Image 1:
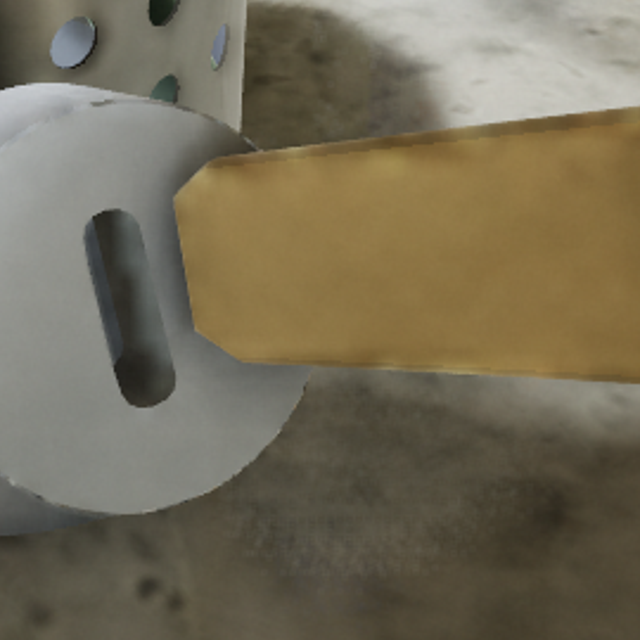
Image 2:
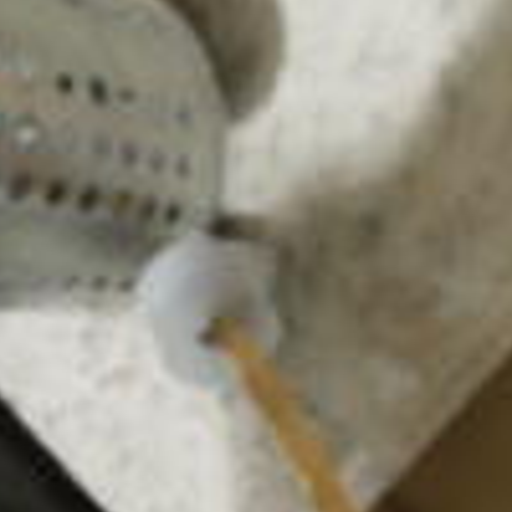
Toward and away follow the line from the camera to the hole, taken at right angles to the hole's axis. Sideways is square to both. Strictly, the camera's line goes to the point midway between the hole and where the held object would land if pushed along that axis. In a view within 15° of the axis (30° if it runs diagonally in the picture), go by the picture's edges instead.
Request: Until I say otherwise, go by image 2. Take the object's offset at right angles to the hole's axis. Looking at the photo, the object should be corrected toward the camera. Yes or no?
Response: No
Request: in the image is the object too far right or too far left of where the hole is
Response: too far right
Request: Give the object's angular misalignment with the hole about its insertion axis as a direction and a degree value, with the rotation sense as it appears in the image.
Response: clockwise 8 deg
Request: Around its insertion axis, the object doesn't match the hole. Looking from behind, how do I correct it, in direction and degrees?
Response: Counter-clockwise by 8°
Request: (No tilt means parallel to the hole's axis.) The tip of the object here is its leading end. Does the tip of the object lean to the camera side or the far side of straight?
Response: It leans to the far side, by 11°.
